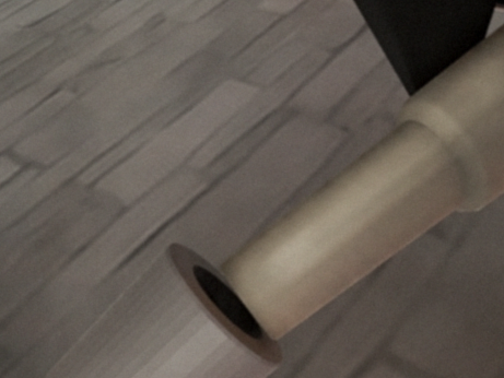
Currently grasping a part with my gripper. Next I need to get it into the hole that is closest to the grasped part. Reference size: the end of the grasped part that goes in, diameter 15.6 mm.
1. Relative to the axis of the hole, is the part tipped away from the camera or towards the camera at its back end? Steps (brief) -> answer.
If it were straight, the part would be seen about 79° from end-on
It's seen about 88° from end-on
Its back end leans 88 - 79 = 9° away from the camera, so its leading end points towards the camera
Final answer: away
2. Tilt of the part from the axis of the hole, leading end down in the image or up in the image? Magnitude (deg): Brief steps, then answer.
Leading end at (246, 304)
30 mm back along its center line: (399, 189)
If it were straight, that would be at (393, 167)
The difference has a component of 20.9 px down in the image
At about 6.55 px/mm, that's 20.9 / 6.55 = 3.2 mm
Its back end leans asin(3.2 / 30) = 6° that way, so its leading end points up in the image
Final answer: 6 degrees up
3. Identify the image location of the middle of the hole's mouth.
(228, 302)
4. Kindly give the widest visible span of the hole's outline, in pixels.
99
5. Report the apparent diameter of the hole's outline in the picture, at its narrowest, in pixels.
22
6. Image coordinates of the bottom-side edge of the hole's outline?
(262, 338)
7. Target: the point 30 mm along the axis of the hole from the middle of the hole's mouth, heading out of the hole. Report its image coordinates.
(374, 163)
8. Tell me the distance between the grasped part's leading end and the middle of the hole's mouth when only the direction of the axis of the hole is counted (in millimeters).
1.7
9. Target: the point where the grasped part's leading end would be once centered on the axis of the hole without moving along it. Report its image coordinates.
(236, 295)
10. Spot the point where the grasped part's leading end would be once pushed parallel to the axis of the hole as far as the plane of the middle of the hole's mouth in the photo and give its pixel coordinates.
(239, 311)
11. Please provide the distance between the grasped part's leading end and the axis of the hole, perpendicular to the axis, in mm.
2.5
